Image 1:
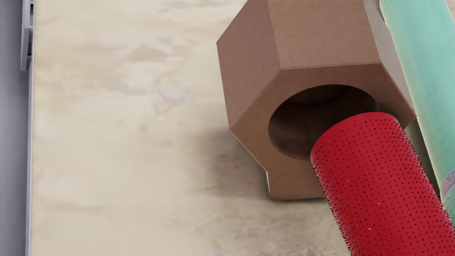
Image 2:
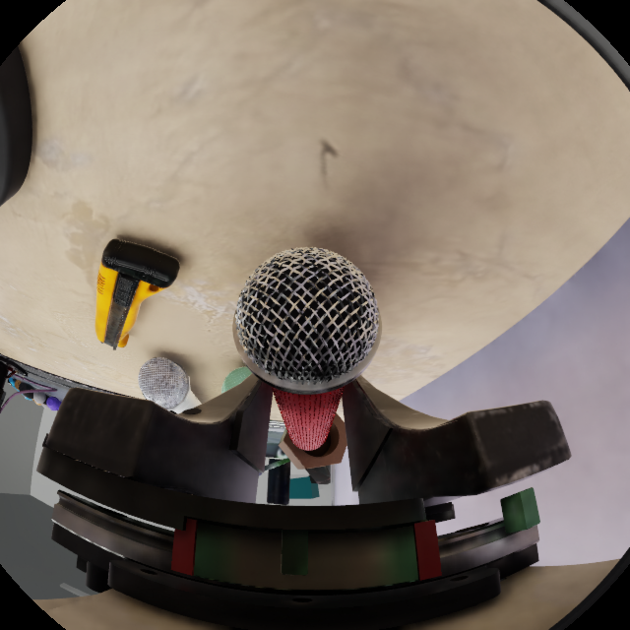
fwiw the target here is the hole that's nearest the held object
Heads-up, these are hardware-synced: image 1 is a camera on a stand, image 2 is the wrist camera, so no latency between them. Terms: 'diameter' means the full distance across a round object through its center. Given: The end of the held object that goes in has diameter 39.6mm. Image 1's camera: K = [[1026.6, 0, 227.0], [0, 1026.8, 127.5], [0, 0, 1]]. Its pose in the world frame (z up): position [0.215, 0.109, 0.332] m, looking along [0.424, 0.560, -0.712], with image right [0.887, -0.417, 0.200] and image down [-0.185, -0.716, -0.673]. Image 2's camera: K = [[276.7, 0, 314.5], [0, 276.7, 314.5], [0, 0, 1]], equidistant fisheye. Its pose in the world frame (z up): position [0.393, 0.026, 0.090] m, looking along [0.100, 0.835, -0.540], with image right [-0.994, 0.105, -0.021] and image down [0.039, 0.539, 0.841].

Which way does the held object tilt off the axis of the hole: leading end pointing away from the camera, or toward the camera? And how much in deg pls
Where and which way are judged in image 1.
7.2° toward
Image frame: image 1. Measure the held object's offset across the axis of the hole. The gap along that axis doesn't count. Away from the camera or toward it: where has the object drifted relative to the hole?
Away from it
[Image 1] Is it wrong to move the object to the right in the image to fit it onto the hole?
Yes
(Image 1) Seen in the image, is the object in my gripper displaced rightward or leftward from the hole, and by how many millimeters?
Rightward, 10.0 mm
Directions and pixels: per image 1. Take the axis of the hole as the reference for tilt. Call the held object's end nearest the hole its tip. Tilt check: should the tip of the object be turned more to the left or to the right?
right
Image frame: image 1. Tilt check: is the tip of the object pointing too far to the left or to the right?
left
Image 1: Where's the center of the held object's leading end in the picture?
(354, 141)
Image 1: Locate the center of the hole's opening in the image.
(324, 124)
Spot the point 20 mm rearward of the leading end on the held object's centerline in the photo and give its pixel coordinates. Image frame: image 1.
(373, 181)
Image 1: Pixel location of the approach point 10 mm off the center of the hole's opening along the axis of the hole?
(328, 143)
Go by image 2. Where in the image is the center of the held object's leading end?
(308, 432)
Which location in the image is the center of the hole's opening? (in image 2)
(318, 436)
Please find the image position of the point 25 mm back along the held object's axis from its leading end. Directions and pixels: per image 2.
(308, 427)
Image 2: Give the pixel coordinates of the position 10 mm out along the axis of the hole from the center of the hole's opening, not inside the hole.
(320, 435)
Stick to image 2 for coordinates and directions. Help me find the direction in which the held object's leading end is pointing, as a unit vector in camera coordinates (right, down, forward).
[-0.02, 0.57, 0.82]
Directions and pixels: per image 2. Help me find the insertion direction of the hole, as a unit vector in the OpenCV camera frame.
[-0.22, 0.52, 0.82]
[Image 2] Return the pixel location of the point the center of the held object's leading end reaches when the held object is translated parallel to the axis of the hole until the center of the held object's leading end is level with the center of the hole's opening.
(307, 433)
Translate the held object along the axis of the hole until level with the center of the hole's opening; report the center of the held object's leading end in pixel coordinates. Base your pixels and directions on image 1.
(351, 130)
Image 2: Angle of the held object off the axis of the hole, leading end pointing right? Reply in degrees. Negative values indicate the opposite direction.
11.6
